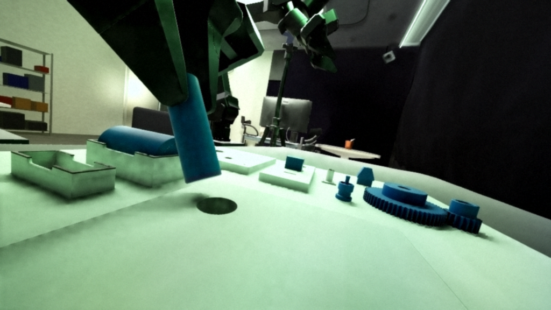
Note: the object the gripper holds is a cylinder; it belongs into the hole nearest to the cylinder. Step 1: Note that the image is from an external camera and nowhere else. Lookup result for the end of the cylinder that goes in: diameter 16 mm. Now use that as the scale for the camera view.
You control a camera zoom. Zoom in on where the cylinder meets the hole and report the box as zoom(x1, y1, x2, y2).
zoom(140, 90, 320, 270)
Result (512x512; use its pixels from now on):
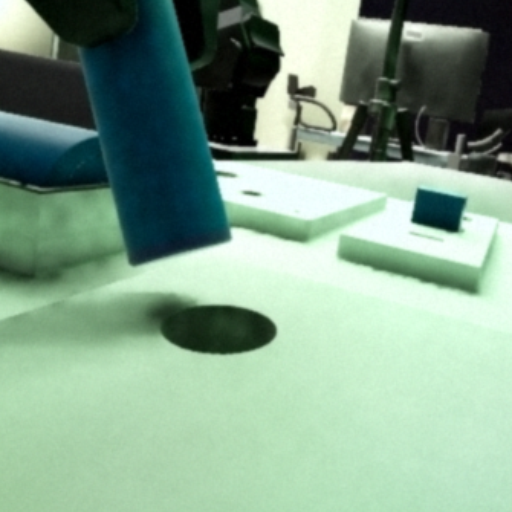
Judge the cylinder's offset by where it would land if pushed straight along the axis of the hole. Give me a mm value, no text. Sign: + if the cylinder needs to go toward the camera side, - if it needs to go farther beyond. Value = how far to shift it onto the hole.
9.2
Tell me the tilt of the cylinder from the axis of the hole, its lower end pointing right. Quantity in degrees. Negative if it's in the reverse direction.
+20
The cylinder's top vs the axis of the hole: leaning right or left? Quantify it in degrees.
left, 20 degrees
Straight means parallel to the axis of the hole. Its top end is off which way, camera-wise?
Away from the camera.
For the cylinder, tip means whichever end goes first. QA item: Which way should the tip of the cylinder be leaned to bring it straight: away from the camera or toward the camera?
The tip should be leaned 19° away from the camera.
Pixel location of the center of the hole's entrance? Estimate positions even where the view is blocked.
(220, 326)
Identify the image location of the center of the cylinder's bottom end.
(183, 254)
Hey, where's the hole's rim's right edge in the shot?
(276, 328)
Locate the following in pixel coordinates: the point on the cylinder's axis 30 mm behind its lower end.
(141, 80)
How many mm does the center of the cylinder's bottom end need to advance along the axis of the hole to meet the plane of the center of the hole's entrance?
8.1 mm
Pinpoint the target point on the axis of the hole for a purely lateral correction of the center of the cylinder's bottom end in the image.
(227, 275)
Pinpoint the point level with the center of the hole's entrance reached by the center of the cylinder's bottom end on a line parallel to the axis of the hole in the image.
(177, 300)
